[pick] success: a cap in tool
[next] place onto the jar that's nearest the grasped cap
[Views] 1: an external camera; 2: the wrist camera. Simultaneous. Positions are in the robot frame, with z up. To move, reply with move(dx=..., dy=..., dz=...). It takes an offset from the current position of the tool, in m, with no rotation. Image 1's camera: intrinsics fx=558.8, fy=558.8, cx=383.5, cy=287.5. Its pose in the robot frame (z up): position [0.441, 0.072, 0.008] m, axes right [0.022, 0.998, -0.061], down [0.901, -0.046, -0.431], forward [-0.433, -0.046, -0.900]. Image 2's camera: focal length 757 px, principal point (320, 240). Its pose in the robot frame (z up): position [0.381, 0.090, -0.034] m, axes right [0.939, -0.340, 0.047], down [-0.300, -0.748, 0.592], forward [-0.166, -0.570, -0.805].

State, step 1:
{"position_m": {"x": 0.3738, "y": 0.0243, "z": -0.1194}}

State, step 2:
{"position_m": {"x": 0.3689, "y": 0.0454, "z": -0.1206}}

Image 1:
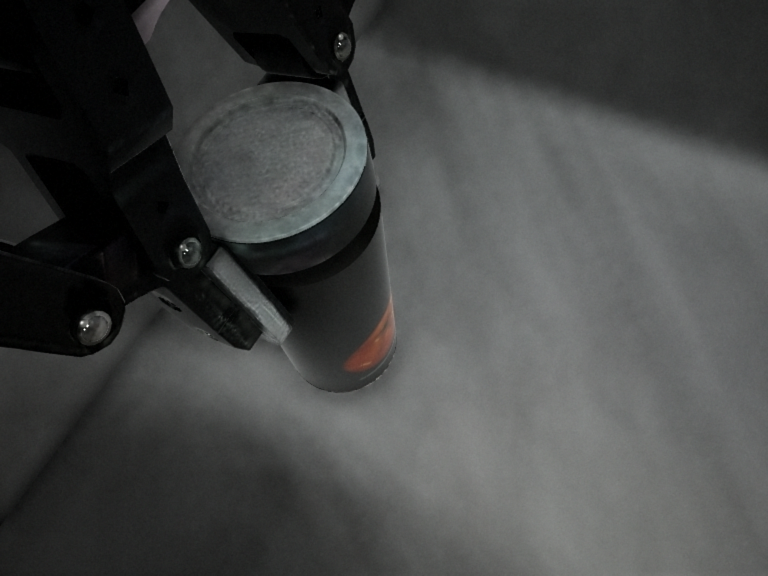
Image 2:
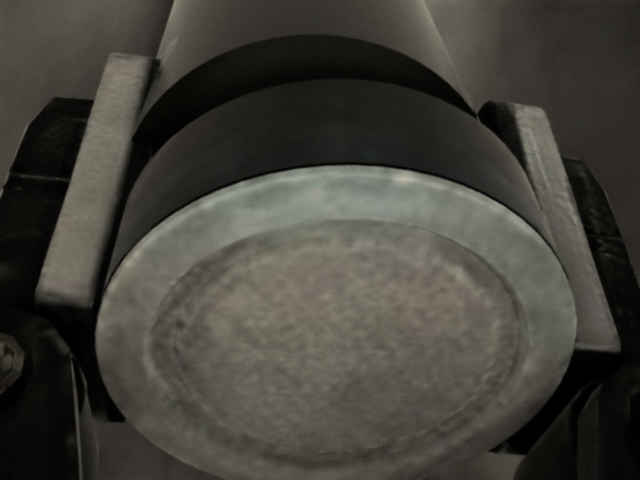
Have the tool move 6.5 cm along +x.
move(dx=0.0650, dy=0.0000, dz=0.0000)
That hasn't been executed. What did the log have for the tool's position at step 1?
{"x": 0.3738, "y": 0.0243, "z": -0.1194}
